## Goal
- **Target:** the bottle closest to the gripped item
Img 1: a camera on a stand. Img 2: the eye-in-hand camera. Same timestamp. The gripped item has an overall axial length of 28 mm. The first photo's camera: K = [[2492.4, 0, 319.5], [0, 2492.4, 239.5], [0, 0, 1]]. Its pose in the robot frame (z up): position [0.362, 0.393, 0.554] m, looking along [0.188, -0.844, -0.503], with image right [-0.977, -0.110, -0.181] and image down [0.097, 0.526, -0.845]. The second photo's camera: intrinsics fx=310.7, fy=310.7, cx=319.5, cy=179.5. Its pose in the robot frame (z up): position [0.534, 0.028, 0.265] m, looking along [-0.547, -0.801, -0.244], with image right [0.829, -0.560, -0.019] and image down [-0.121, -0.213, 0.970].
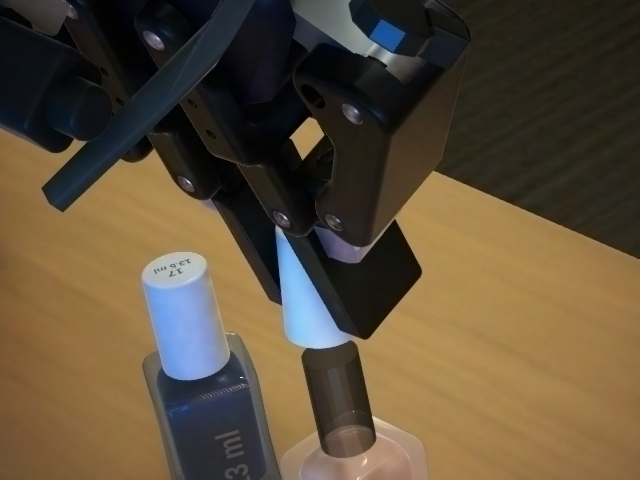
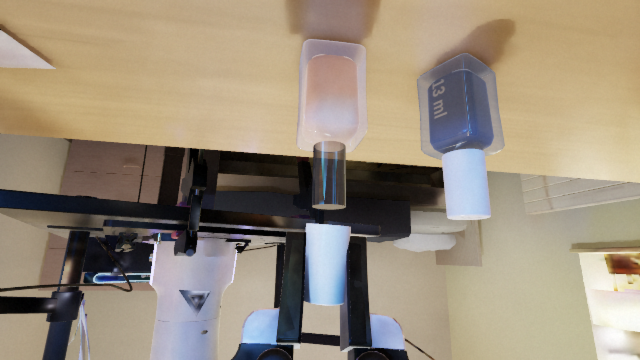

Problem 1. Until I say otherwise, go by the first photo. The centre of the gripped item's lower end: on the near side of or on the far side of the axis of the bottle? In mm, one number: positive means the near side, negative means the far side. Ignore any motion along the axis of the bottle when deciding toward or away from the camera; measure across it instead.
0.4
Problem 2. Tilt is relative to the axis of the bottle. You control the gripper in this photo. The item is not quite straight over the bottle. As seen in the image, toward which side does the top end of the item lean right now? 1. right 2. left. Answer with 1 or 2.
1
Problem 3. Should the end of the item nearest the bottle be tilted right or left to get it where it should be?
right
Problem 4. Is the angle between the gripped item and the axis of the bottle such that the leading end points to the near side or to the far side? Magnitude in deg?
Near side, 1 deg
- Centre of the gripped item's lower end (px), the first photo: [322, 328]
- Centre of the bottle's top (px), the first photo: [329, 353]
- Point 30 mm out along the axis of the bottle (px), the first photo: [305, 242]
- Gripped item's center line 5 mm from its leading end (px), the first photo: [320, 310]
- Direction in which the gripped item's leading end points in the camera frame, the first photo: [0.09, 0.87, 0.49]
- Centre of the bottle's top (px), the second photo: [328, 207]
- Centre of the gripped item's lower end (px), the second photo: [328, 225]
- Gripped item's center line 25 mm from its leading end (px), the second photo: [323, 293]
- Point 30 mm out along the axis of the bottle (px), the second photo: [327, 288]
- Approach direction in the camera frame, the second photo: [0.02, -0.97, 0.24]
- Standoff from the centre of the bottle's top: 7.1 mm
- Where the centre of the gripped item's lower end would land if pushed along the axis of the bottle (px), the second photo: [328, 206]
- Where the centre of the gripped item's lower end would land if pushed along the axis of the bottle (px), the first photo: [328, 354]
